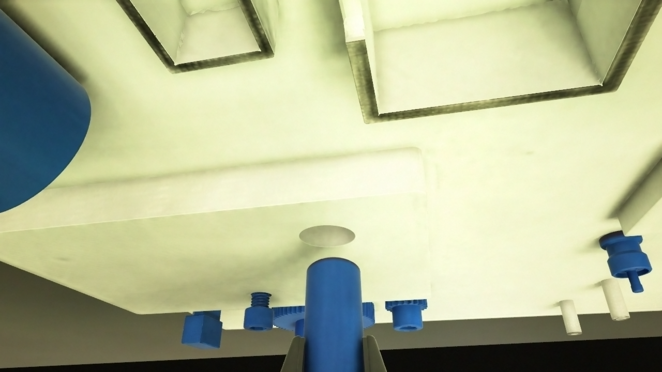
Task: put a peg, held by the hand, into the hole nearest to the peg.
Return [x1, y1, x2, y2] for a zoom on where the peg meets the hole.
[210, 102, 480, 372]
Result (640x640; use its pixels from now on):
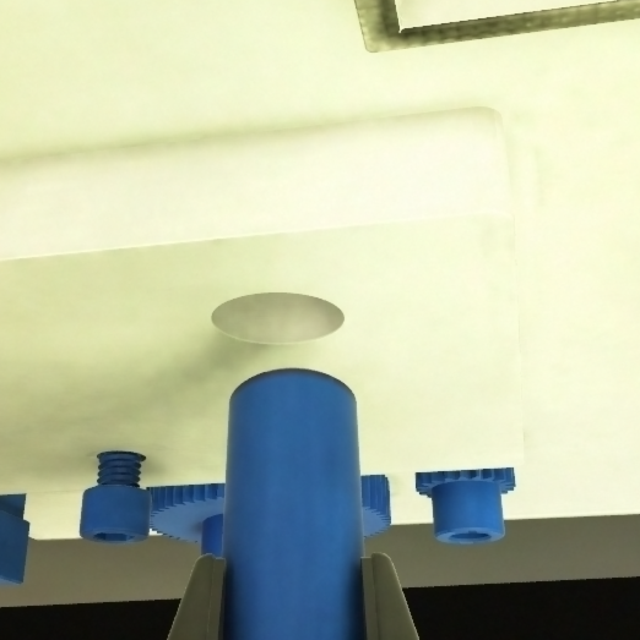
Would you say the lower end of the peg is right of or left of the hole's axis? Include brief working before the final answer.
Leading end at x=292, y=402, hole at x=277, y=320
Gap along the axis ≈ 12.1 mm
Pushed straight in, it lands at x=292, y=311
Its miss has a component of 14.9 px right
Scale that way ≈ 7.68 px/mm
Offset = 14.9 / 7.68 = 1.9 mm
Answer: Right
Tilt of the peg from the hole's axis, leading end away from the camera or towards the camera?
Away
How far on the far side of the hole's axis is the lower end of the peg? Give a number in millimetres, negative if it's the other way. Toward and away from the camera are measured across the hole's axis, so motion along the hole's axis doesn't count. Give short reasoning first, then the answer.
Leading end at x=292, y=402, hole at x=277, y=320
Gap along the axis ≈ 12.1 mm
Pushed straight in, it lands at x=292, y=311
Its miss has a component of 9.0 px towards the camera
Scale that way ≈ 3.01 px/mm
Offset = 9.0 / 3.01 = 3.0 mm
Answer: -3.0
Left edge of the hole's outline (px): x=211, y=320
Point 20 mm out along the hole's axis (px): x=276, y=472
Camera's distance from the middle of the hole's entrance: 13.6 cm
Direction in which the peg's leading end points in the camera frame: [0.00, -0.71, 0.71]
